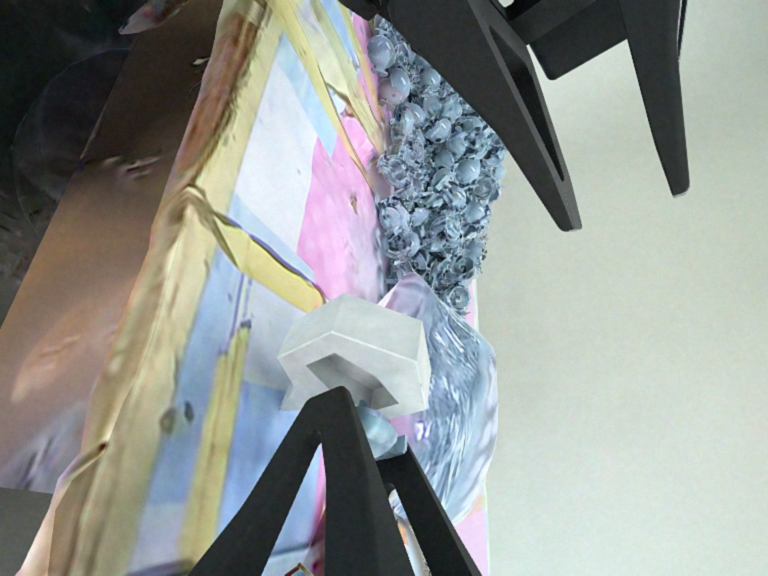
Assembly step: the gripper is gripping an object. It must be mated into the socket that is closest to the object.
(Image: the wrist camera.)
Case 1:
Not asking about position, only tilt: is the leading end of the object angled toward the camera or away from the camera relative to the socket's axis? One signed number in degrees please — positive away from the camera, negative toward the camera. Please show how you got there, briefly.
If it were straight, the object would be seen about 61° from end-on
It's seen about 59° from end-on
Its tail end leans 61 - 59 = 2° toward the camera, so its leading end points away from the camera
Final answer: 2

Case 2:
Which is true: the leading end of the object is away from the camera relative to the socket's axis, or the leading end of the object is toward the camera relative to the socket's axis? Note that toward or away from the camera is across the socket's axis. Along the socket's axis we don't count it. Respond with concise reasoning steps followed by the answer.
Leading end at (363, 402), socket at (353, 384)
Gap along the axis ≈ 7.3 mm
Pushed straight in, it lands at (367, 384)
Its miss has a component of 4.1 px toward the camera
Scale that way ≈ 1.48 px/mm
Offset = 4.1 / 1.48 = 2.8 mm
Final answer: toward

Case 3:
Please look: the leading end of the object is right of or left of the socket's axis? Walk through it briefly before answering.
Leading end at (363, 402), socket at (353, 384)
Gap along the axis ≈ 7.3 mm
Pushed straight in, it lands at (367, 384)
Its miss has a component of 13.9 px right
Scale that way ≈ 2.77 px/mm
Offset = 13.9 / 2.77 = 5.0 mm
Final answer: right

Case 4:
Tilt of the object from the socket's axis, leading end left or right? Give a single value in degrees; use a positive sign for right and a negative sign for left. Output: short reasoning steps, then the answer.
Leading end at (363, 402)
10 mm back along its center line: (359, 429)
If it were straight, that would be at (356, 429)
The difference has a component of 2.8 px right
At about 3.06 px/mm, that's 2.8 / 3.06 = 0.9 mm
Its tail end leans asin(0.9 / 10) = 5° that way, so its leading end points left
Final answer: -5
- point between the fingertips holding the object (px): (359, 419)
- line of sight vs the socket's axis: 59°
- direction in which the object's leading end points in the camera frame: [0.08, -0.67, 0.74]
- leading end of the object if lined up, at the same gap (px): (348, 402)
